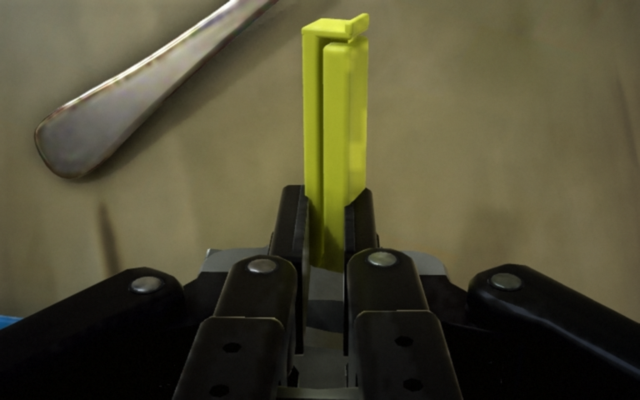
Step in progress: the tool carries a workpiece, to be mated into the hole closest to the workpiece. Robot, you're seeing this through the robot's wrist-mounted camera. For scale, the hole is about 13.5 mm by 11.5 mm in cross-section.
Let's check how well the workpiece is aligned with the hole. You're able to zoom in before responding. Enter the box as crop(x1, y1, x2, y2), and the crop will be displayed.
crop(120, 20, 500, 400)
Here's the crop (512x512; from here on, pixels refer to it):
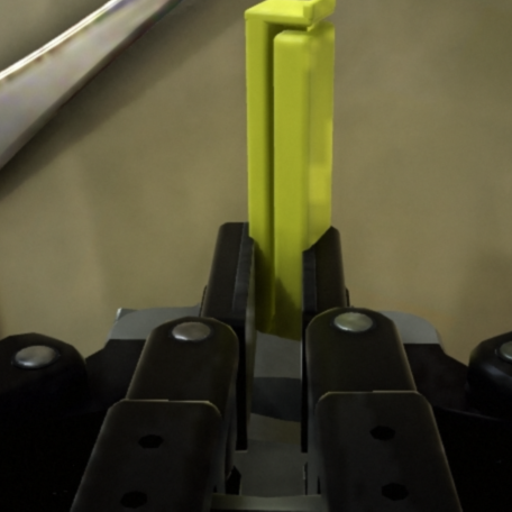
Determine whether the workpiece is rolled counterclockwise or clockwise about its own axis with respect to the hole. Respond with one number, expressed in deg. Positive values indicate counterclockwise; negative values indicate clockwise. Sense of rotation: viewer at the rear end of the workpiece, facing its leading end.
-21
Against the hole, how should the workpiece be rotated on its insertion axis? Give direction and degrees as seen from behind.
Anticlockwise 21°
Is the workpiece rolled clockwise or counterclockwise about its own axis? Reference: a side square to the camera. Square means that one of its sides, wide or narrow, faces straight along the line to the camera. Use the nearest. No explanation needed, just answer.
Clockwise
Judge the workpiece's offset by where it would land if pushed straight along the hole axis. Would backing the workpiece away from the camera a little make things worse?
Yes
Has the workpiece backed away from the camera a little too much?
Yes
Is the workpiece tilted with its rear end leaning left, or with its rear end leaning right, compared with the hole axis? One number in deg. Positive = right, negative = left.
-7
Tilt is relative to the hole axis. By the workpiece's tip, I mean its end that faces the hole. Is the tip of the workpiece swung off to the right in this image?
Yes.
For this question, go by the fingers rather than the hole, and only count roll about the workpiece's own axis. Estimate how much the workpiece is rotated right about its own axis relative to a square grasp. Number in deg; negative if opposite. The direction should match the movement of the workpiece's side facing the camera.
-20
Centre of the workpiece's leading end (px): (288,327)
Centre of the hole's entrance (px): (280,397)
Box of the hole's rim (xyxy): [246, 377, 313, 423]
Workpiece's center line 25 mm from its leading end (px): (289,191)
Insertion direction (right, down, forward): [-0.12, 0.90, 0.42]
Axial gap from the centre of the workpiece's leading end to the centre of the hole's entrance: 13.8 mm
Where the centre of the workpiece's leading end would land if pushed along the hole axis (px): (278,394)
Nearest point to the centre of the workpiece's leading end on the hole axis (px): (290,329)
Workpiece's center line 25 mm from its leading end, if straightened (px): (309,192)
